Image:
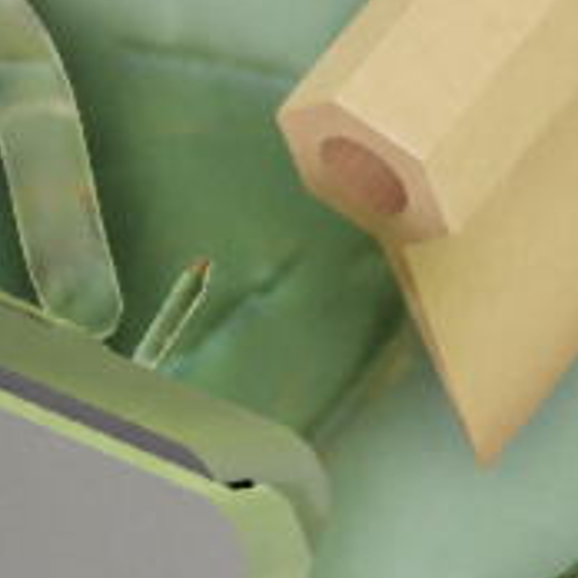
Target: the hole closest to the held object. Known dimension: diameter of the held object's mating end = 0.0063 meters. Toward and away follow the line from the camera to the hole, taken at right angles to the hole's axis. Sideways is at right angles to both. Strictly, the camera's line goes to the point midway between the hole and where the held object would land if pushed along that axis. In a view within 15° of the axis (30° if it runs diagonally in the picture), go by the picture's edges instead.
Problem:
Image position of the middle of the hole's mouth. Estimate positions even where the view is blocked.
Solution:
(363, 175)
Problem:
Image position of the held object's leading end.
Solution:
(207, 261)
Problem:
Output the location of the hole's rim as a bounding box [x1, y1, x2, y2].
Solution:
[319, 136, 407, 214]
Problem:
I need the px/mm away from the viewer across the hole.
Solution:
5.5
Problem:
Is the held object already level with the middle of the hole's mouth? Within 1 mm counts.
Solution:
No
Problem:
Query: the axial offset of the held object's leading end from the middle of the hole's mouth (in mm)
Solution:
16.0 mm
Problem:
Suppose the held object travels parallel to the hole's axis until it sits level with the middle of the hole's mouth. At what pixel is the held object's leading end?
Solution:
(315, 132)
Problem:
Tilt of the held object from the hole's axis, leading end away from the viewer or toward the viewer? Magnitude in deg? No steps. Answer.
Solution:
Toward, 1 degree
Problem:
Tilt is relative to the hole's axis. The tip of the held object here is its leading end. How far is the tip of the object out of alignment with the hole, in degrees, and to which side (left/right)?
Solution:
7 degrees, left
